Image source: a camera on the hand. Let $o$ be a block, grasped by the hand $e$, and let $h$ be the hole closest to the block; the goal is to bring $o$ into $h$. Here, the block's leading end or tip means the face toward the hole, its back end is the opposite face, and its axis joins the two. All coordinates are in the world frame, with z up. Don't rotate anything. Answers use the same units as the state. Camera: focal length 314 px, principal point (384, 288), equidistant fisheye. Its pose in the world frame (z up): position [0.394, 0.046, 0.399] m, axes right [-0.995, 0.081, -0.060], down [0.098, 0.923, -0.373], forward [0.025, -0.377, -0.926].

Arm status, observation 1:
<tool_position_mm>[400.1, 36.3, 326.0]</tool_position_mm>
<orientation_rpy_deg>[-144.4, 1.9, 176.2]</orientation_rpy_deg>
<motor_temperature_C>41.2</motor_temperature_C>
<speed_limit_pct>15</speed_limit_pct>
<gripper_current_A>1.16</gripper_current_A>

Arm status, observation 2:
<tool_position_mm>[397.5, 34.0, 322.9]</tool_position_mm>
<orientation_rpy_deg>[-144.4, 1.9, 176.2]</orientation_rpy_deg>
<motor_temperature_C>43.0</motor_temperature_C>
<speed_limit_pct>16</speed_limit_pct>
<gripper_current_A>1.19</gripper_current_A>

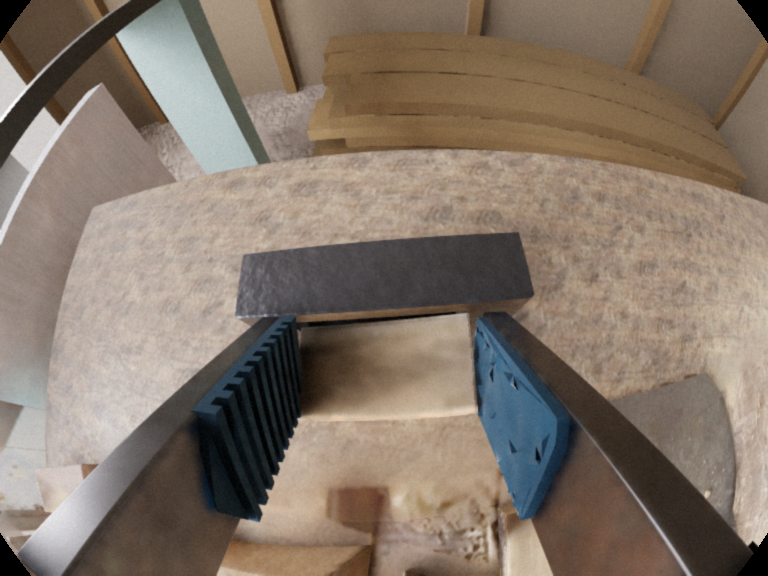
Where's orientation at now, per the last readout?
[-144.4, 1.9, 176.2]

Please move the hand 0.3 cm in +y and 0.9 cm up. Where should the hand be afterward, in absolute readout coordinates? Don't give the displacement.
[397.5, 37.0, 331.9]

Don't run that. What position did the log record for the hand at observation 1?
[400.1, 36.3, 326.0]
